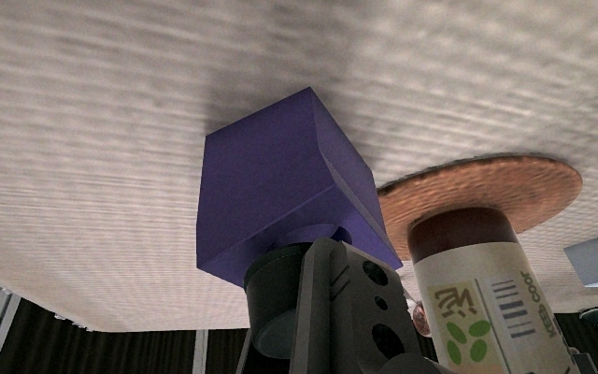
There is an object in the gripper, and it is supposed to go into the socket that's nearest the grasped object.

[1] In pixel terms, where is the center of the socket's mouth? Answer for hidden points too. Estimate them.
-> (308, 253)
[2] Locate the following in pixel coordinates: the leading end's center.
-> (293, 275)
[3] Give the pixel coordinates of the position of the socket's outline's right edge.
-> (352, 240)
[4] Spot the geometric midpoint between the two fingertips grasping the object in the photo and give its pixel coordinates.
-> (311, 316)
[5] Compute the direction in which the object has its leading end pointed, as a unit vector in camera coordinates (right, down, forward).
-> [-0.24, -0.62, 0.75]
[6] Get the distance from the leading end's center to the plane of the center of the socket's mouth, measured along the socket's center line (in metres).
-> 0.0084 m
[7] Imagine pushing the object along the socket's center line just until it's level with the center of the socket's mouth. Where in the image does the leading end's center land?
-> (287, 252)
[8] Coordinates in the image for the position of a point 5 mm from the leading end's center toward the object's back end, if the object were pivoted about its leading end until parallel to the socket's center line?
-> (297, 291)
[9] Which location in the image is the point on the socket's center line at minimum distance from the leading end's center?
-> (315, 276)
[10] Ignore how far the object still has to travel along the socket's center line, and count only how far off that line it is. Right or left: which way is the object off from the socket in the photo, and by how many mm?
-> Left, 6.7 mm
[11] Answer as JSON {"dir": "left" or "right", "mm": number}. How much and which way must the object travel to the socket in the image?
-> {"dir": "right", "mm": 6.7}
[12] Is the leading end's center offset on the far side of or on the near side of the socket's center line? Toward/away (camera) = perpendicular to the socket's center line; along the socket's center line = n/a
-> near side
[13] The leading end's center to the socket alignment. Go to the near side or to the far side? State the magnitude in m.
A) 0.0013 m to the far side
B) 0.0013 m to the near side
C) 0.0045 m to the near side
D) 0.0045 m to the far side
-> D
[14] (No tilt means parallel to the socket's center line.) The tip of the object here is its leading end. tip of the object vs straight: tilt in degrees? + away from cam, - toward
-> +6°
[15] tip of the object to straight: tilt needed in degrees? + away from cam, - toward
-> -6°
